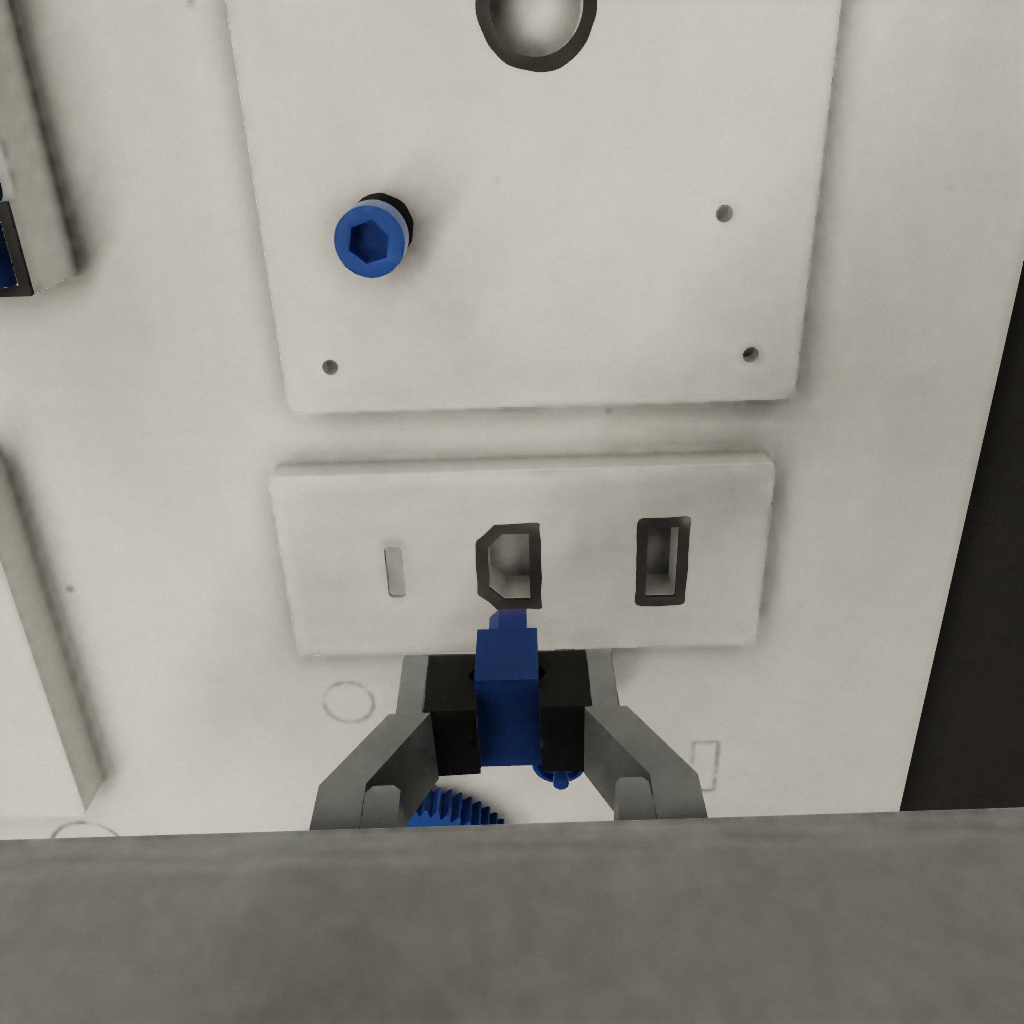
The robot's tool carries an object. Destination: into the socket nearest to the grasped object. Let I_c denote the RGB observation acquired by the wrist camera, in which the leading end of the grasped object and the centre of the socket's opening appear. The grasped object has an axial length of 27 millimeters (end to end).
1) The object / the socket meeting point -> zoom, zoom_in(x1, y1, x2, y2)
zoom_in(360, 460, 670, 770)
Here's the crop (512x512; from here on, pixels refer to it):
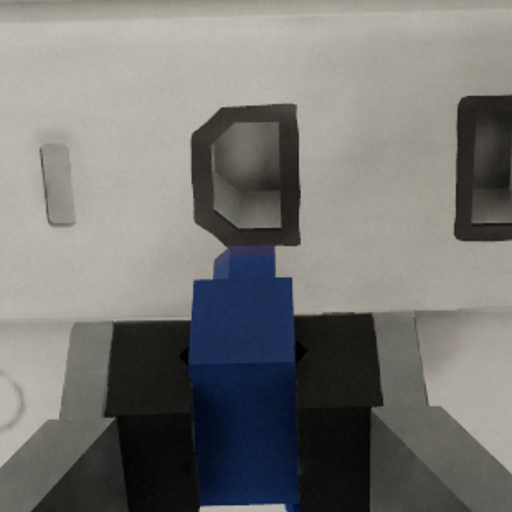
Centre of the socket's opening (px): [246, 178]
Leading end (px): [246, 299]
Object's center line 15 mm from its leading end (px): [245, 371]
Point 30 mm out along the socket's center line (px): [245, 297]
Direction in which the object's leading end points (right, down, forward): [0.00, -0.46, 0.89]
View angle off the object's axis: 36°
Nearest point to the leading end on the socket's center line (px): [245, 277]
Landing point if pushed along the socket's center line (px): [246, 198]
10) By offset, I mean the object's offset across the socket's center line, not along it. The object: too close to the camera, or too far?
Too far
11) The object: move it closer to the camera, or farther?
Closer
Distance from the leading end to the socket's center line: 3 mm
